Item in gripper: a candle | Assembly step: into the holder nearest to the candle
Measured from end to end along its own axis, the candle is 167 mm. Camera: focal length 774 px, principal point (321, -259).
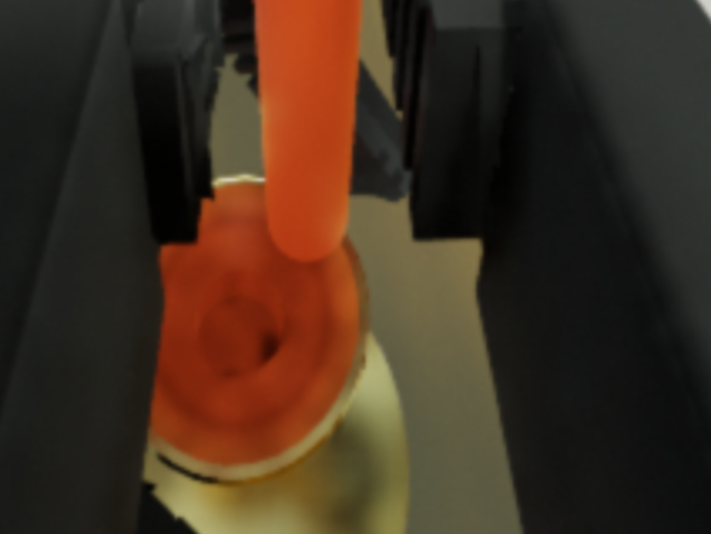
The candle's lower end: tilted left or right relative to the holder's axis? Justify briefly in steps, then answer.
Lower end at (307, 219)
30 mm back along its center line: (307, 112)
If it were straight, that would be at (326, 108)
The difference has a component of 18.1 px left
At about 8.09 px/mm, that's 18.1 / 8.09 = 2.2 mm
Its tail end leans asin(2.2 / 30) = 4° that way, so its lower end points right
Answer: right

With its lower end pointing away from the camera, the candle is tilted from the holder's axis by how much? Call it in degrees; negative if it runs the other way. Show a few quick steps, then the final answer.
Lower end at (307, 219)
30 mm back along its center line: (307, 112)
If it were straight, that would be at (326, 108)
The difference has a component of 6.9 px towards the camera
At about 7.78 px/mm, that's 6.9 / 7.78 = 0.9 mm
Its tail end leans asin(0.9 / 30) = 2° that way, so its lower end points away from the camera
Answer: 2

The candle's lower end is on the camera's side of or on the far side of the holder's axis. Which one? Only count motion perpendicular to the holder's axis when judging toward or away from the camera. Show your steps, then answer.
Lower end at (307, 219), holder at (241, 306)
Gap along the axis ≈ 0.5 mm
Pushed straight in, it lands at (307, 221)
Its miss has a component of 93.6 px away from the camera
Scale that way ≈ 8.01 px/mm
Offset = 93.6 / 8.01 = 11.7 mm
Answer: far side

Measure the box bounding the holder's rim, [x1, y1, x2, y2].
[124, 186, 354, 458]

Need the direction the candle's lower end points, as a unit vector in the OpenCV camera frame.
[-0.01, 0.80, 0.59]

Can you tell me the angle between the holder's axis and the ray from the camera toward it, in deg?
19

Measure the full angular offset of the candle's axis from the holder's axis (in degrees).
5
